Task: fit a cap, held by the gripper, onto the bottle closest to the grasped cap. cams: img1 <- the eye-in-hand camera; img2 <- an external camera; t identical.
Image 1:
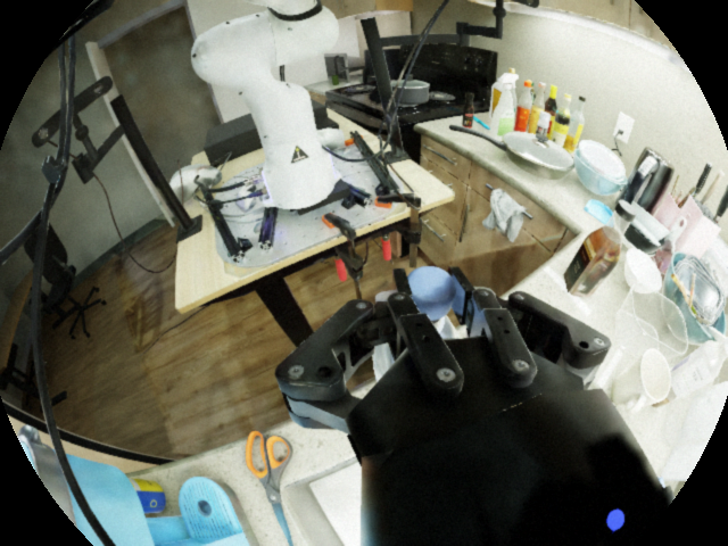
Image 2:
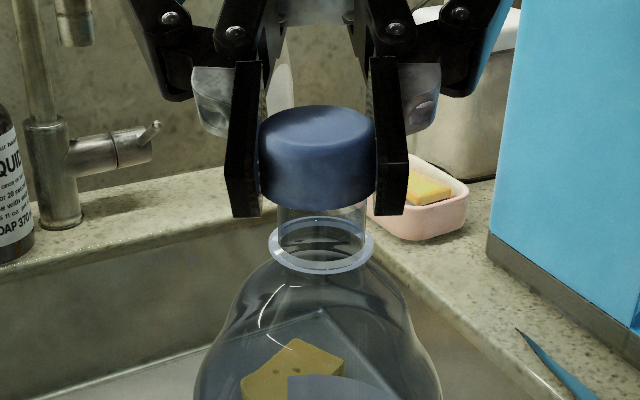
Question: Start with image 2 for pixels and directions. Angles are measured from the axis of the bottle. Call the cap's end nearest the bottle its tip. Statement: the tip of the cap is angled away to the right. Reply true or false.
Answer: true

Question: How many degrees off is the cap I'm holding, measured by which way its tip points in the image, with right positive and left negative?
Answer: 2°

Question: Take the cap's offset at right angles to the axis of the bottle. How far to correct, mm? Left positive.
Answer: -1.2 mm

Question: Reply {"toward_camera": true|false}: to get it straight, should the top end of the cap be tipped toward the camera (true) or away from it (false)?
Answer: {"toward_camera": false}

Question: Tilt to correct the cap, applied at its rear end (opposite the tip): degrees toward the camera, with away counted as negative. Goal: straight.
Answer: -3°

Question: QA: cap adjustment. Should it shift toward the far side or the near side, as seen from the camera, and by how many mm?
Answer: Far side, 3.1 mm
